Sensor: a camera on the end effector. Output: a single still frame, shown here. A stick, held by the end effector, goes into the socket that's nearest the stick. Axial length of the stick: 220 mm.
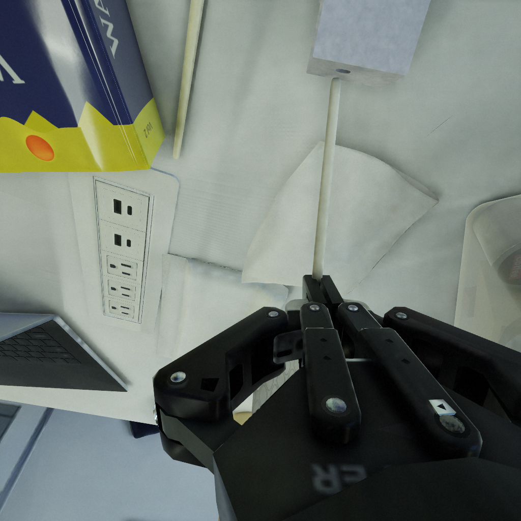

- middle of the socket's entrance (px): [343, 71]
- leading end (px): [336, 77]
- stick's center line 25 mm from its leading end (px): [330, 142]
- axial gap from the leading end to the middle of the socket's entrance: 1.7 mm
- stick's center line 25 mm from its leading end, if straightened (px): [321, 141]
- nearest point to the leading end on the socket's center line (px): [341, 75]
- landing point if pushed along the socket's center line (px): [337, 73]
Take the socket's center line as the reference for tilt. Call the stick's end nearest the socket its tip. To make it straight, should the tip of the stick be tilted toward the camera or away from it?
The tip should be tilted 6° away from the camera.
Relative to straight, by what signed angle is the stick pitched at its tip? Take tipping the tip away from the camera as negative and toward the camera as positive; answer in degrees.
+6°
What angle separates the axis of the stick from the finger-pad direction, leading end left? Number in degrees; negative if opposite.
0
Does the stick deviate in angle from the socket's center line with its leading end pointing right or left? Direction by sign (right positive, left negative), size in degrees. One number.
-9
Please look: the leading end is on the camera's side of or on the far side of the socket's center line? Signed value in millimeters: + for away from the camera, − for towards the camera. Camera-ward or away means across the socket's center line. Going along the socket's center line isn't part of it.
4.6
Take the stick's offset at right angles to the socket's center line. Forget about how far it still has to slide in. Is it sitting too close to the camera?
No
